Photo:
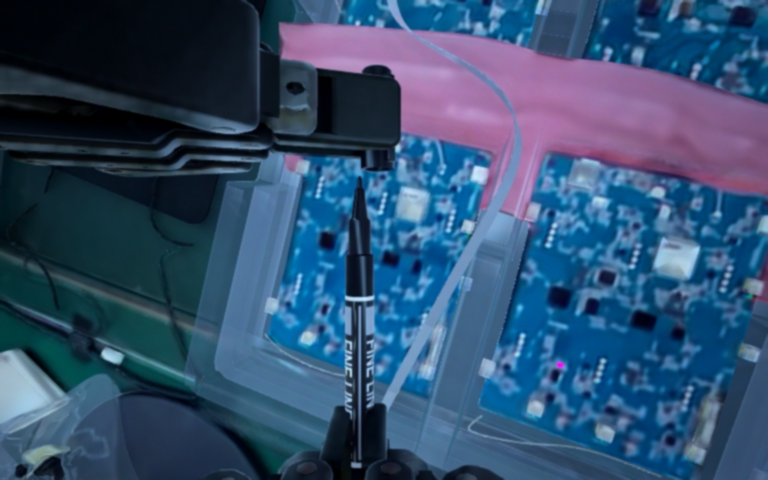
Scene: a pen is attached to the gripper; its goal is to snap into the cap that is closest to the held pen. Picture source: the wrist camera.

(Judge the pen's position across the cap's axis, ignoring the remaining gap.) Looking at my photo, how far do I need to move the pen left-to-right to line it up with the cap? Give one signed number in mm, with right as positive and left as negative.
+5.8 mm
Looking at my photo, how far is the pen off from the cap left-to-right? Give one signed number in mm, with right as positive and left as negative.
-5.8 mm
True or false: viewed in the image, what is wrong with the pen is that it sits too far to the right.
False
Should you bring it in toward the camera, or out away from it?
In toward the camera
